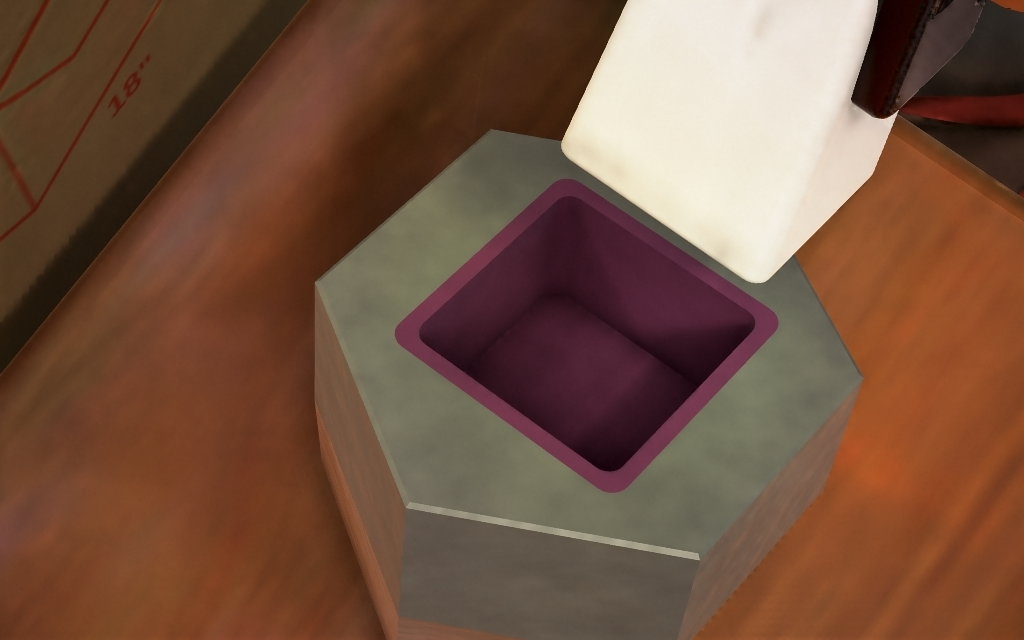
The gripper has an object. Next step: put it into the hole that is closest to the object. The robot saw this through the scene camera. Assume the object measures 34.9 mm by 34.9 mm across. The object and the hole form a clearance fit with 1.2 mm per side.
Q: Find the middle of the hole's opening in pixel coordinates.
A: x=588, y=327
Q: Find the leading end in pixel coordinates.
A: x=717, y=163
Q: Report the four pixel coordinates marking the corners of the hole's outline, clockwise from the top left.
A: x=411, y=334, x=567, y=190, x=762, y=320, x=611, y=478
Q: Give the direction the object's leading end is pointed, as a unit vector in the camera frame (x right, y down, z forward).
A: [-0.24, 0.65, 0.72]
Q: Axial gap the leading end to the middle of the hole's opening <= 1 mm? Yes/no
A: no
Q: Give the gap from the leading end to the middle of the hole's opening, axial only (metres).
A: 0.026 m
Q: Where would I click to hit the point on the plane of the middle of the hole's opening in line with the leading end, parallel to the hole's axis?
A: x=691, y=275
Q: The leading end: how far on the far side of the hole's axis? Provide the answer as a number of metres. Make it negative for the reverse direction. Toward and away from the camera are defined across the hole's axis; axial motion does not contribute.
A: 0.014
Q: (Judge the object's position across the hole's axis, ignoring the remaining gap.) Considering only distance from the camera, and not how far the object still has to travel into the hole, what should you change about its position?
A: Move it closer to the camera
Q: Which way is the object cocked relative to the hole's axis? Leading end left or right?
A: left
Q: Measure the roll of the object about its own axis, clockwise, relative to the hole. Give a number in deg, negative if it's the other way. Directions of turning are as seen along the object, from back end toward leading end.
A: -2
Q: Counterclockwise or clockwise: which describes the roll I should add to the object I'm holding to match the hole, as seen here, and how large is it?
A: Clockwise, 2°.
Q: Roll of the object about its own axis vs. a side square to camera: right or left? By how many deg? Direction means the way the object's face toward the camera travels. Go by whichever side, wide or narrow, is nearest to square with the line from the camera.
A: left, 16 degrees
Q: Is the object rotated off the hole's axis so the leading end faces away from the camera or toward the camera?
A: toward
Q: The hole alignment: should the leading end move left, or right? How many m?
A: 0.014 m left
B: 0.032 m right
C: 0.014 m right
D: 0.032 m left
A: A
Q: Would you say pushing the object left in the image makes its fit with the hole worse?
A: No
